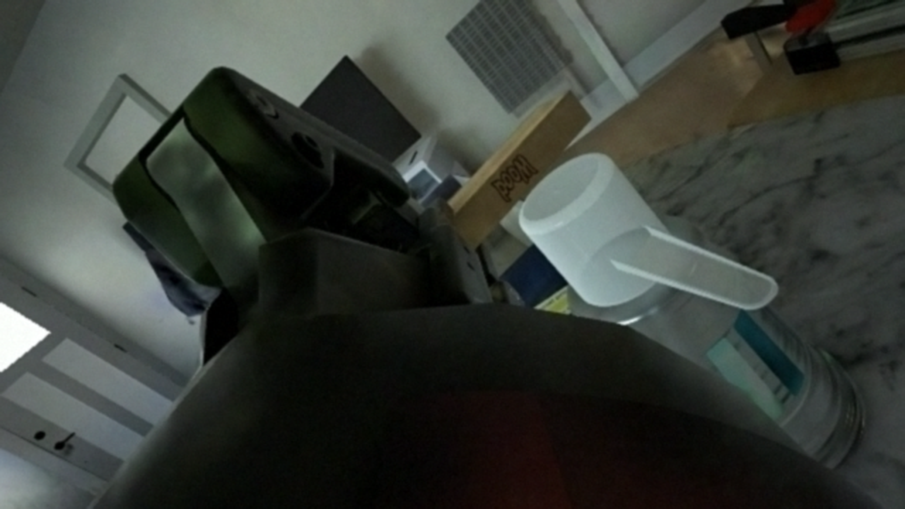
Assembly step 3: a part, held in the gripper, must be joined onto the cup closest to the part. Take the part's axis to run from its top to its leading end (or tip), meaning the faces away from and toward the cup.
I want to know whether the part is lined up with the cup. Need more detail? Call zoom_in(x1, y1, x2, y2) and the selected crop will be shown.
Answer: zoom_in(360, 30, 640, 310)
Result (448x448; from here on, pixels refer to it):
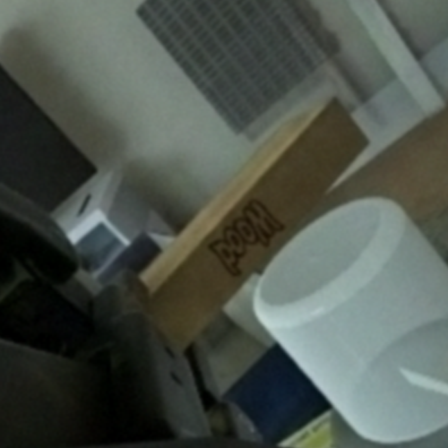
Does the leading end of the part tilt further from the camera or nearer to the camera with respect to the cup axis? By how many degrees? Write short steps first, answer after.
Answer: If it were straight, the part would be seen about 70° from end-on
It's seen about 74° from end-on
Its top leans 74 - 70 = 4° further from the camera, so its leading end points nearer to the camera
So: nearer, 4°
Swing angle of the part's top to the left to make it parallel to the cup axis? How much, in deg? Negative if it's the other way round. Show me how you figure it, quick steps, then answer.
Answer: Leading end at [251, 253]
10 mm back along its center line: [225, 224]
If it were straight, that would be at [226, 224]
The difference has a component of 0.2 px to the left
At about 4.17 px/mm, that's 0.2 / 4.17 = 0.0 mm
Its top leans asin(0.0 / 10) = 0° that way
So: 0
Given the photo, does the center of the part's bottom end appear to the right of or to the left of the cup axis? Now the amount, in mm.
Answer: left, 12.4 mm
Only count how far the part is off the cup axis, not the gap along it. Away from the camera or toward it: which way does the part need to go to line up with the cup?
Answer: away
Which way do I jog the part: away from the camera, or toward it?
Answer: away
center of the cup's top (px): [317, 252]
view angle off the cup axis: 67°
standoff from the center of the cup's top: 12.3 mm
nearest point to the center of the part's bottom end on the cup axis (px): [288, 217]
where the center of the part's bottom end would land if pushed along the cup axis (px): [281, 287]
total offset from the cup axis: 12.6 mm
